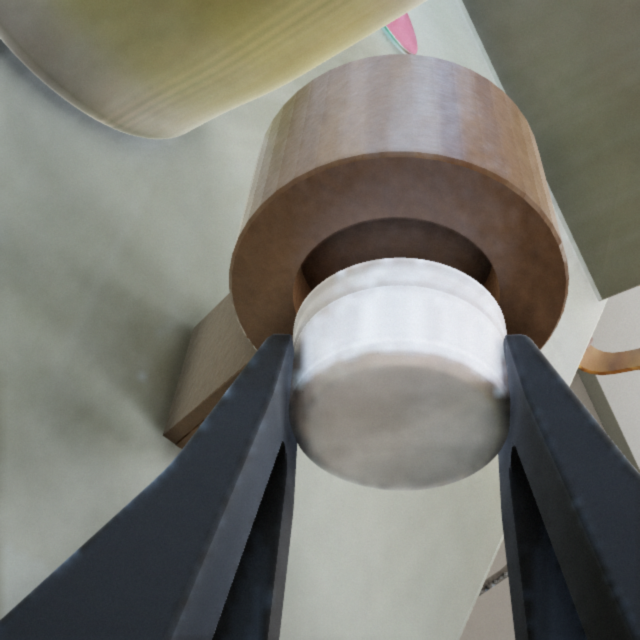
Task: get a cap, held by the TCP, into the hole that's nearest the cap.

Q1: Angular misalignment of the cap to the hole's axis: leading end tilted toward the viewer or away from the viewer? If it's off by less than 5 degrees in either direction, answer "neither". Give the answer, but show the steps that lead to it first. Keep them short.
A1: Leading end at (398, 338)
10 mm back along its center line: (398, 388)
If it were straight, that would be at (398, 388)
The difference has a component of 0.2 px toward the viewer
At about 4.79 px/mm, that's 0.2 / 4.79 = 0.0 mm
Its rear end leans asin(0.0 / 10) = 0° that way
=> neither
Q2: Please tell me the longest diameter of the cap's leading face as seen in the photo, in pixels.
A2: 212
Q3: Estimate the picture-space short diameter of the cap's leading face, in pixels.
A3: 151
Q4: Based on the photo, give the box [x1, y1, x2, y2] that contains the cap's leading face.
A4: [294, 255, 505, 407]
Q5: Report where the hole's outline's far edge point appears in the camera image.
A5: (394, 371)
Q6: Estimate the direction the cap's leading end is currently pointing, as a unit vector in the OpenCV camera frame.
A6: [0.07, -0.68, 0.73]
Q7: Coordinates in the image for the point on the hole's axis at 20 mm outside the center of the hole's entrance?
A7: (394, 398)
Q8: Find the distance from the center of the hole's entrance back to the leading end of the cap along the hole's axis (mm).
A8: 8.0
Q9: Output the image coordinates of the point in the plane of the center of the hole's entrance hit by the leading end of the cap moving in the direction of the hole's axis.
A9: (398, 302)
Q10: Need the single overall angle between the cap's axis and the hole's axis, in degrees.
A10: 0
